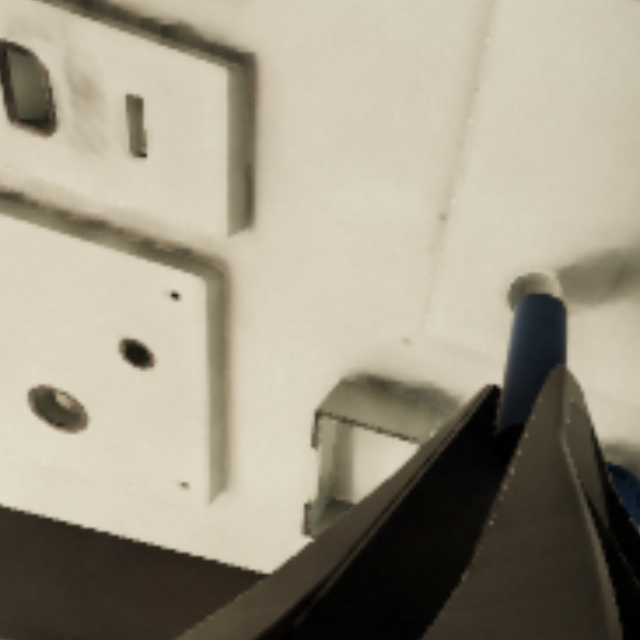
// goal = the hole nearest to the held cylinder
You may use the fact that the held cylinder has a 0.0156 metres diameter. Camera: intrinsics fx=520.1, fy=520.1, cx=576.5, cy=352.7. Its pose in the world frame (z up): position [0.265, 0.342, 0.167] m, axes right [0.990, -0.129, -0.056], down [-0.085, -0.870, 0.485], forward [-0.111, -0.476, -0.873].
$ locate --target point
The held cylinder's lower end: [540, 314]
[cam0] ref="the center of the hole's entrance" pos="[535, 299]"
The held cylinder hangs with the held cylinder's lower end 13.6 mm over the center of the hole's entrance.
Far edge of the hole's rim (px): [528, 323]
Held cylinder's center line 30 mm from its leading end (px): [534, 387]
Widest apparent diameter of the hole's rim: 56 px
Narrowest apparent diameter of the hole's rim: 51 px
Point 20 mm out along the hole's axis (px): [526, 328]
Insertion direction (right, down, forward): [0.06, -0.49, 0.87]
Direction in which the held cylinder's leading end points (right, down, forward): [0.00, -0.64, 0.77]
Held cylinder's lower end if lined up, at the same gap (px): [529, 318]
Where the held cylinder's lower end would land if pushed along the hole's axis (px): [546, 295]

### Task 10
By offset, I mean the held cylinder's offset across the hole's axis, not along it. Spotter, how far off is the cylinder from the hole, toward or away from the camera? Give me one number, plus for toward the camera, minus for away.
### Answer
+2.1 mm

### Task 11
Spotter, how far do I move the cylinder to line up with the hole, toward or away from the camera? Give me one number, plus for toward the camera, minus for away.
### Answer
-2.1 mm

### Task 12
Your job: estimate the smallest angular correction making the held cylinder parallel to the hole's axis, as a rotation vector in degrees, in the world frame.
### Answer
[-11, -2, 0]

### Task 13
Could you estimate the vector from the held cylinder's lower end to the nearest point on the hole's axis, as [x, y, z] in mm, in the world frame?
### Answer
[-3.4, -0.7, 0.0]

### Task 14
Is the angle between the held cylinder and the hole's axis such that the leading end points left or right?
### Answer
Left

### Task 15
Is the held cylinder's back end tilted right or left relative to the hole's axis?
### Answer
Right

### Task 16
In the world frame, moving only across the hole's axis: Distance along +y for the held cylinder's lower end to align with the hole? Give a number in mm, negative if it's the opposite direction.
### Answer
-0.7

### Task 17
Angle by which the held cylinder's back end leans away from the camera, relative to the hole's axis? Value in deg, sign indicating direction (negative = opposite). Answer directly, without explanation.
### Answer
9

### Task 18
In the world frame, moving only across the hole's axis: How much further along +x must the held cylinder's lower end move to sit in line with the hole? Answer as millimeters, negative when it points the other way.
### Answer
-3.4

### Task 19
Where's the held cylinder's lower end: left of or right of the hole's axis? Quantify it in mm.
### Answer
Right, 2.7 mm

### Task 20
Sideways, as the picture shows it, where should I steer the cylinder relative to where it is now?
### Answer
Further left
